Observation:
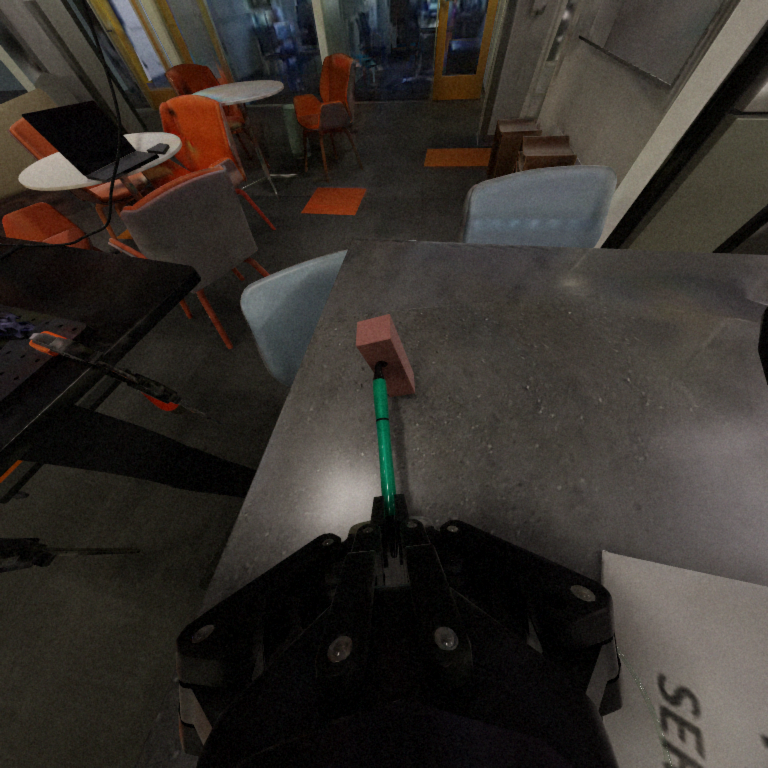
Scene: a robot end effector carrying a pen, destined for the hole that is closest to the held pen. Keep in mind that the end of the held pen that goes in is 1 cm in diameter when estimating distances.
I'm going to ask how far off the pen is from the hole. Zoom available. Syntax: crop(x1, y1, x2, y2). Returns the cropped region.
crop(330, 340, 430, 440)
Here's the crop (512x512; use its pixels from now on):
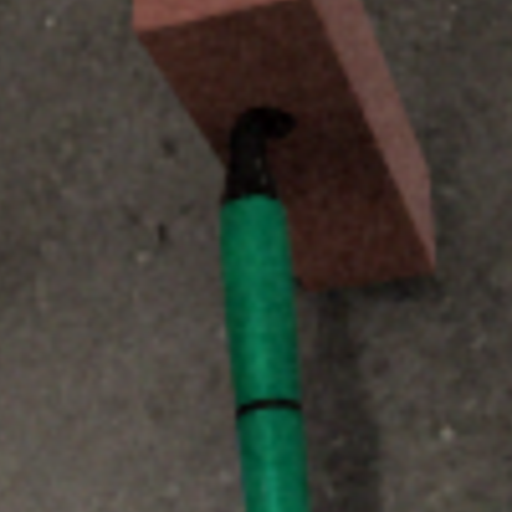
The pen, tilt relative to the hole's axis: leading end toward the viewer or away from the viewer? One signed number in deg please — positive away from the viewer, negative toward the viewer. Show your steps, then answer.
If it were straight, the pen would be seen about 55° from end-on
It's seen about 55° from end-on
Its back end leans 55 - 55 = 0°
Answer: 0
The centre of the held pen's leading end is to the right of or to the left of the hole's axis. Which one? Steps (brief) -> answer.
Leading end at (245, 129), hole at (265, 124)
Gap along the axis ≈ 0.6 mm
Pushed straight in, it lands at (245, 126)
Its miss has a component of 20.4 px to the left
Scale that way ≈ 5.64 px/mm
Offset = 20.4 / 5.64 = 3.6 mm
Answer: Left
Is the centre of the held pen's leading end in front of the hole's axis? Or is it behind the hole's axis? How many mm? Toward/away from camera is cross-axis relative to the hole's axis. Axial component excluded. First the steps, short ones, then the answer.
Leading end at (245, 129), hole at (265, 124)
Gap along the axis ≈ 0.6 mm
Pushed straight in, it lands at (245, 126)
Its miss has a component of 2.5 px away from the viewer
Scale that way ≈ 3.26 px/mm
Offset = 2.5 / 3.26 = 0.8 mm
Answer: Behind, 0.8 mm
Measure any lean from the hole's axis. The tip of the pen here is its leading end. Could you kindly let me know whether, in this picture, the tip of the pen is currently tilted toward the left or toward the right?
The tip is tilted toward the left.
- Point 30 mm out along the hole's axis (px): (265, 273)
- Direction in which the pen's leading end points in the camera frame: [-0.08, -0.86, 0.50]
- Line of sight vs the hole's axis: 55°
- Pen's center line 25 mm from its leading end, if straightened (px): (244, 252)
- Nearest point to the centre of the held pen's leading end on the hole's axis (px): (265, 127)
